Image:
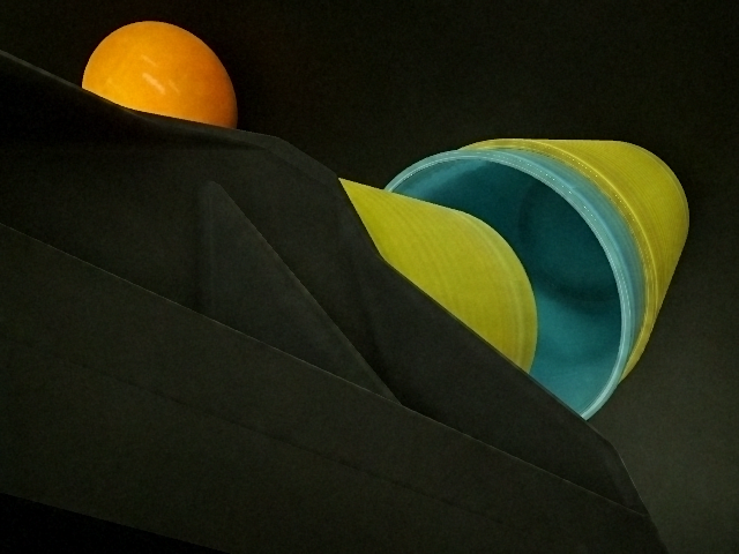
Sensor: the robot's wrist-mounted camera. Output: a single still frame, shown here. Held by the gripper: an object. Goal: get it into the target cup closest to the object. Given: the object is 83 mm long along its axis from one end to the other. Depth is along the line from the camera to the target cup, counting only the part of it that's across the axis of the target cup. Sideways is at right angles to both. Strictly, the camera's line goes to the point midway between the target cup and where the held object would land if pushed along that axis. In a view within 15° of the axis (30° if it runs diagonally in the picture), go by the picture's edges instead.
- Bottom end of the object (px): [440, 317]
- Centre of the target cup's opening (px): [476, 303]
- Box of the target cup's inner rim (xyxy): [362, 160, 620, 435]
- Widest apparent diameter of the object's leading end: 219 px
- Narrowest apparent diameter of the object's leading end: 180 px
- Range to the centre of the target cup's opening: 18.4 cm
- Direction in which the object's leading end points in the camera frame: [0.64, -0.07, 0.76]
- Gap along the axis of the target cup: 10 mm
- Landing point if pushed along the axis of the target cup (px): [458, 305]

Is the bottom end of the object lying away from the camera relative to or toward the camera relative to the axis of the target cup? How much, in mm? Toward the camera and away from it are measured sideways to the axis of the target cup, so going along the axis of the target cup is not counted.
Away, 5 mm

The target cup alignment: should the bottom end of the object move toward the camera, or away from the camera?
Toward

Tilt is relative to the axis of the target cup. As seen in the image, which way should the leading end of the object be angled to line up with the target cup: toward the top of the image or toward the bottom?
top
